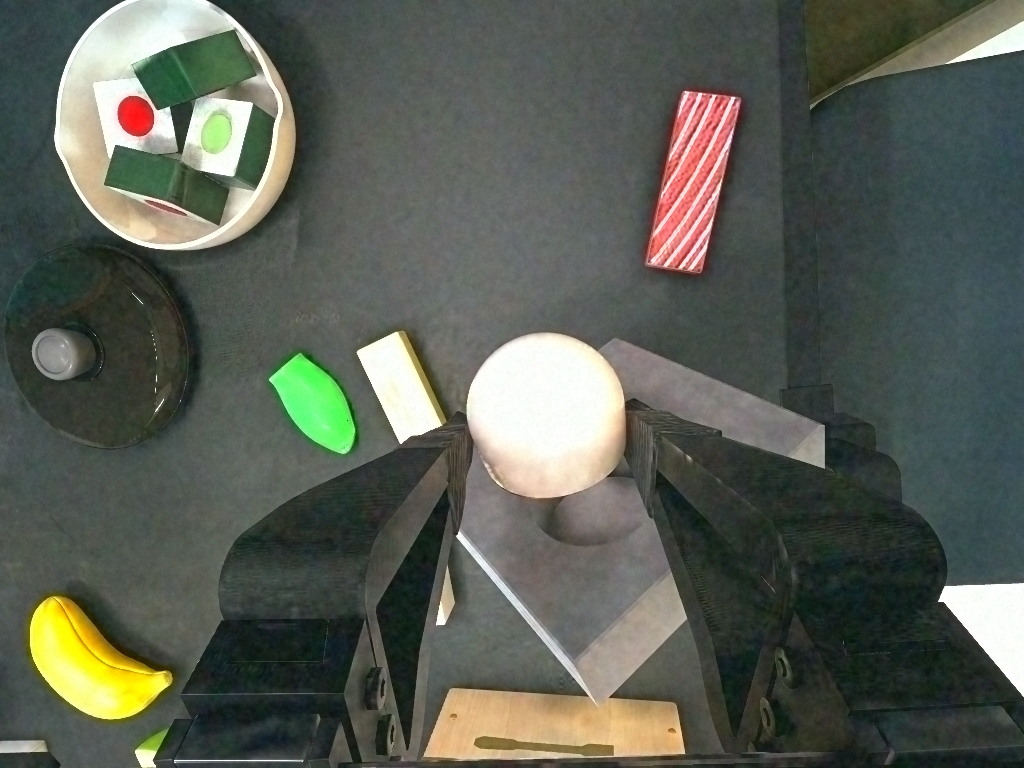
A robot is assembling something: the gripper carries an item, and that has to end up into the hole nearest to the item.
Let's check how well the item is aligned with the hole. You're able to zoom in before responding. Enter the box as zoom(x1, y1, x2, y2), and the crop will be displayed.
zoom(360, 300, 780, 720)
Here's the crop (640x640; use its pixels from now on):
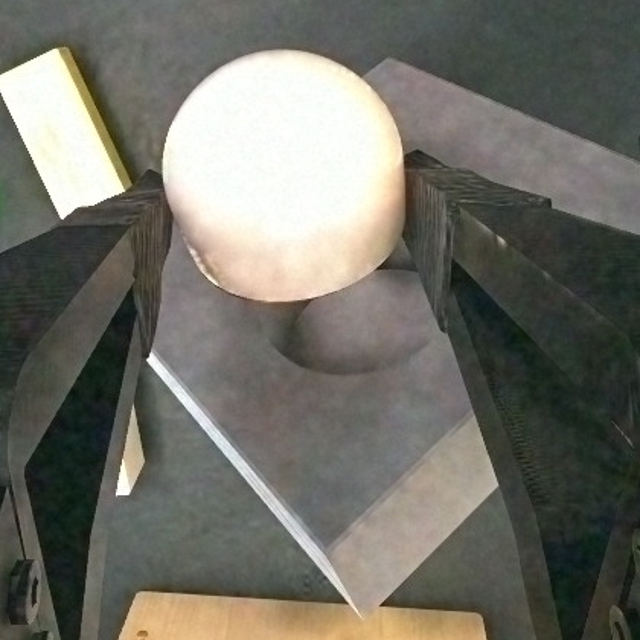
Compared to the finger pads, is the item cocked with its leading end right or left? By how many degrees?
right, 10 deg
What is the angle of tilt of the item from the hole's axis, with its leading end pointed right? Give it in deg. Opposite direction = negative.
-7
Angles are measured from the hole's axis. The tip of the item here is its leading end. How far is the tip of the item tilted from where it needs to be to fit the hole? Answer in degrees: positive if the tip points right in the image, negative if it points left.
-7°
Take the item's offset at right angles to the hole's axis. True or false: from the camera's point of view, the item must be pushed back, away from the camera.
True
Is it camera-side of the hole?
Yes.
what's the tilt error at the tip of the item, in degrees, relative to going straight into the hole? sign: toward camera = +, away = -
+3°
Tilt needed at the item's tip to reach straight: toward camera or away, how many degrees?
Away, 3°
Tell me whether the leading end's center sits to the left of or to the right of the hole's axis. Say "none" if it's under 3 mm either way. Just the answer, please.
left
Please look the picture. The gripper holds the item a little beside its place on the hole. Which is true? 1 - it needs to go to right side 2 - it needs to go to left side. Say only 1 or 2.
1
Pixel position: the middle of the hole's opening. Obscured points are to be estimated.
[356, 286]
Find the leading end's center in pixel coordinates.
[296, 226]
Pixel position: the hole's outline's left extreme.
[260, 323]
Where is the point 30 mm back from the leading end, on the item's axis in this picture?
[262, 78]
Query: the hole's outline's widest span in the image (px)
206 px
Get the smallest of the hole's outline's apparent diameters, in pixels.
158 px
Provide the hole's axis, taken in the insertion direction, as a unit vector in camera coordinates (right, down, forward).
[0.33, 0.75, 0.58]
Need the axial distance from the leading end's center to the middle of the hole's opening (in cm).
2.9 cm
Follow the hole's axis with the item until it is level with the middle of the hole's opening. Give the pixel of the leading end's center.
[340, 331]
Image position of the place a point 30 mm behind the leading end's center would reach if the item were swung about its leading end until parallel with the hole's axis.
[239, 91]
